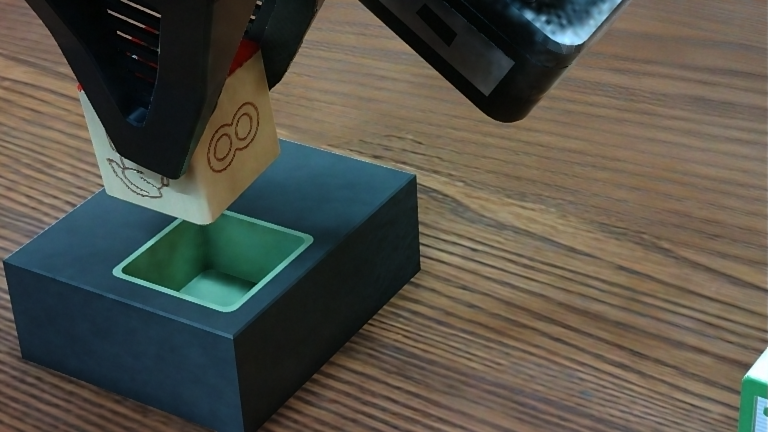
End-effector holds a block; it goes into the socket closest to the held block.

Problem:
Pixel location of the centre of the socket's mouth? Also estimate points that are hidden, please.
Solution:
(213, 255)

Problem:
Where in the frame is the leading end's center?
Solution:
(194, 173)

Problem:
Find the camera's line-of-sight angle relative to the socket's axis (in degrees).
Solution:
57 degrees

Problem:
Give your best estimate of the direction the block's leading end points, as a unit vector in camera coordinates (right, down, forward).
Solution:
[0.11, 0.77, 0.63]

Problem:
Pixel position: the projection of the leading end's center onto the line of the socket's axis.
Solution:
(204, 175)

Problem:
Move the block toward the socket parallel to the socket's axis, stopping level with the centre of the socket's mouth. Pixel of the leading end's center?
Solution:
(204, 252)

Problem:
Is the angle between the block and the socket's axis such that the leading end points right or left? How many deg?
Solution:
Right, 5 degrees

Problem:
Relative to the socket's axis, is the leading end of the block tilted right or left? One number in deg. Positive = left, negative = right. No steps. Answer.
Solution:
-5

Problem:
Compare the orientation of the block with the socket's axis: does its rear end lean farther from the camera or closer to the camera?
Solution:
Closer

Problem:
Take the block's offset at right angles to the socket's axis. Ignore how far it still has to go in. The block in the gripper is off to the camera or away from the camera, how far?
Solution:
Away from the camera, 1.5 mm.

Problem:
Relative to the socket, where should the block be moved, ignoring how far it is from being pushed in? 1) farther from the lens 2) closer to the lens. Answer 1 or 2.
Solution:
2

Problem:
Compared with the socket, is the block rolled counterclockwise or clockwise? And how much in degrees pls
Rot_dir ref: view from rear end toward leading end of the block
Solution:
Clockwise, 1 degree
